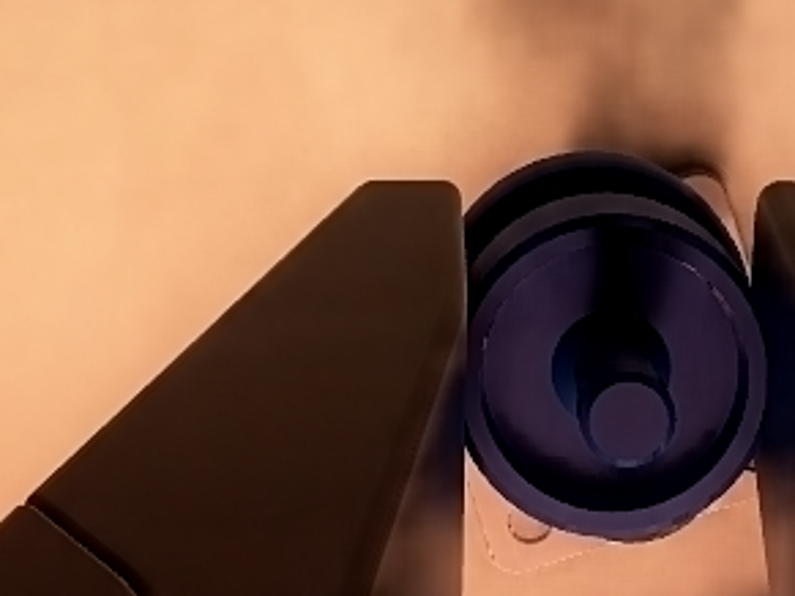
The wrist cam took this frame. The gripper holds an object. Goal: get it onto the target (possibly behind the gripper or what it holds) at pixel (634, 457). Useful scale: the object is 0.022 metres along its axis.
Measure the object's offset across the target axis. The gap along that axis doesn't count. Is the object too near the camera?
Yes
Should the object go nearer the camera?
No
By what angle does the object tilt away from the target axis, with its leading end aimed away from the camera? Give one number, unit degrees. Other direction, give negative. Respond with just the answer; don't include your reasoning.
1
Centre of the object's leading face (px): [589, 305]
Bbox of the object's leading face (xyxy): [432, 149, 745, 460]
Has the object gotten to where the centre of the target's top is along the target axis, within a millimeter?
Yes
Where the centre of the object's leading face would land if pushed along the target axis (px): [588, 302]
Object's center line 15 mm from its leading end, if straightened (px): [615, 388]
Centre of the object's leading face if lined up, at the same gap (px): [635, 461]
